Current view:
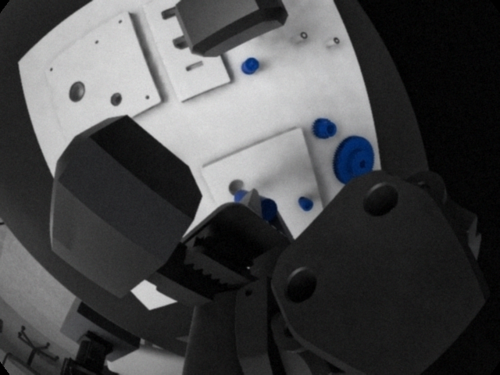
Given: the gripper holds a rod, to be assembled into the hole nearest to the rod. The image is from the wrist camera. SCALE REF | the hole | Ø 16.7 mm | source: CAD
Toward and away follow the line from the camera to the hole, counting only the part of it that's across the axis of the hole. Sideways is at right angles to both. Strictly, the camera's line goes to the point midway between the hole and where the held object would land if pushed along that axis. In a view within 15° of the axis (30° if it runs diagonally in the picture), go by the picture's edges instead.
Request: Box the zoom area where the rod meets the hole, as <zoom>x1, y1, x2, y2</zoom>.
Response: <zoom>200, 150, 300, 250</zoom>
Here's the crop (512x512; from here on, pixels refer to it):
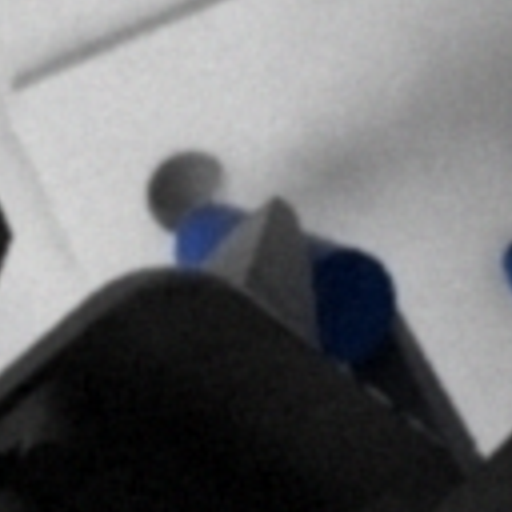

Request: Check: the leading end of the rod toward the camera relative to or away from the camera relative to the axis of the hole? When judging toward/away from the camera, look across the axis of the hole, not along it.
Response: away

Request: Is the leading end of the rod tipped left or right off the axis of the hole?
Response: left

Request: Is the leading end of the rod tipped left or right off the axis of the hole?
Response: left

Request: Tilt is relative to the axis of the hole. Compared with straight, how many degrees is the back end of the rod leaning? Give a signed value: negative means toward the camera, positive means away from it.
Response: -5°

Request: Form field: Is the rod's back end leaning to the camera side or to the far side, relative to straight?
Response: The back end leans 5° to the camera side.

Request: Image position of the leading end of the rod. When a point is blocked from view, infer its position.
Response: [217, 248]

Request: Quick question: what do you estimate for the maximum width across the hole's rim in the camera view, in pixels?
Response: 89 px

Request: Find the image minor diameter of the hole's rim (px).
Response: 83 px

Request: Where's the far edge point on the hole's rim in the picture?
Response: [210, 231]

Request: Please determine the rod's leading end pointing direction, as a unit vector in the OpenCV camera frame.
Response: [-0.38, -0.12, 0.92]

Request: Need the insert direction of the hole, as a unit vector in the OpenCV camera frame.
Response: [-0.22, -0.31, 0.93]

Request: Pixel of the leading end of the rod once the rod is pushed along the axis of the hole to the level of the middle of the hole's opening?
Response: [199, 214]

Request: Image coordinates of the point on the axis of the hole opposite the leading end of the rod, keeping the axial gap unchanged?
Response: [208, 227]

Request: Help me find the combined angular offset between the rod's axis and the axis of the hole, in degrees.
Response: 14°
